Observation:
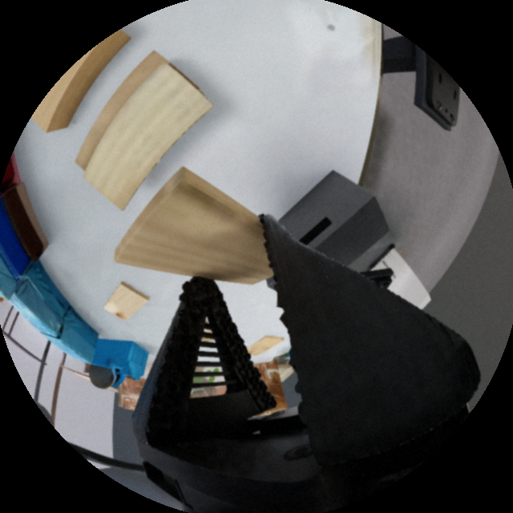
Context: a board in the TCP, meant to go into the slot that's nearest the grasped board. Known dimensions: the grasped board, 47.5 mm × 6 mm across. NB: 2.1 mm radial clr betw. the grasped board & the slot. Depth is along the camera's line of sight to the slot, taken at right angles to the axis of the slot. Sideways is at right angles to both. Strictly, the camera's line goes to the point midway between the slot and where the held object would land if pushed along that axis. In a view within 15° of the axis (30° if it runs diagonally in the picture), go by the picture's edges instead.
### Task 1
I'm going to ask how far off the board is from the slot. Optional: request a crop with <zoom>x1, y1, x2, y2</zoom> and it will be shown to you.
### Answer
<zoom>70, 80, 380, 390</zoom>
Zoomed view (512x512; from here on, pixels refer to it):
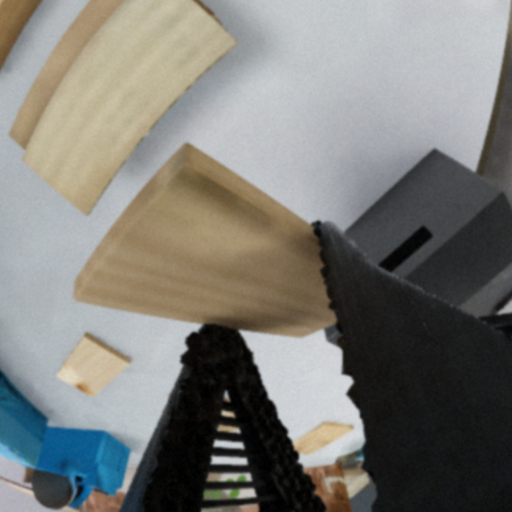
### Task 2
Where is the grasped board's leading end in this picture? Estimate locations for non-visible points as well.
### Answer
x=343, y=313
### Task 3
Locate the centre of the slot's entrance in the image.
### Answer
x=386, y=266
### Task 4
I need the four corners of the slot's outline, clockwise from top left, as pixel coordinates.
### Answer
x=344, y=293, x=423, y=224, x=433, y=235, x=348, y=307
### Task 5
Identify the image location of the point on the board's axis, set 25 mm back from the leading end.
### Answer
x=314, y=304
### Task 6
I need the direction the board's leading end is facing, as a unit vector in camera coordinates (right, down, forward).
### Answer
[0.52, 0.20, 0.83]
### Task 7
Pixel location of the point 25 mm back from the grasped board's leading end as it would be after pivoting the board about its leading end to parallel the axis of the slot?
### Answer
x=300, y=286
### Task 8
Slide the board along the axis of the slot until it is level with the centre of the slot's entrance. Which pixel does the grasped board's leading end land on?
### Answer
x=357, y=321
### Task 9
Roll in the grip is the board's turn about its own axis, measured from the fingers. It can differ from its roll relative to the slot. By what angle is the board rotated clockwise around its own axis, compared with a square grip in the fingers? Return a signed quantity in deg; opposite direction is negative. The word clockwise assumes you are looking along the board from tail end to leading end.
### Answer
11.1
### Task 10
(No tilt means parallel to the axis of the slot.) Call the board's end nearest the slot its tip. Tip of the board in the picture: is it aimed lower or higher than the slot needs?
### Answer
higher
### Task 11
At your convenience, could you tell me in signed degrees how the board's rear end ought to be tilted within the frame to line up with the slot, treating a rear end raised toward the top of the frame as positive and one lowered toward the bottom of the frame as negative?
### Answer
+2.7°
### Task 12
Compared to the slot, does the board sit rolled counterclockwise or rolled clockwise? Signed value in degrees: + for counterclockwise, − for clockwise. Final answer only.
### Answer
-11.3
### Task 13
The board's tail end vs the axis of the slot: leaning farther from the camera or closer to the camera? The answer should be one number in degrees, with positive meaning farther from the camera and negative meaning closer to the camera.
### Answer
-25.9
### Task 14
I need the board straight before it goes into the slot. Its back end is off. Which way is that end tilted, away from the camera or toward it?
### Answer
Toward the camera.
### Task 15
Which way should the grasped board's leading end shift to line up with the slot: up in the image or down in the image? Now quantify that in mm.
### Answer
28.0 mm up
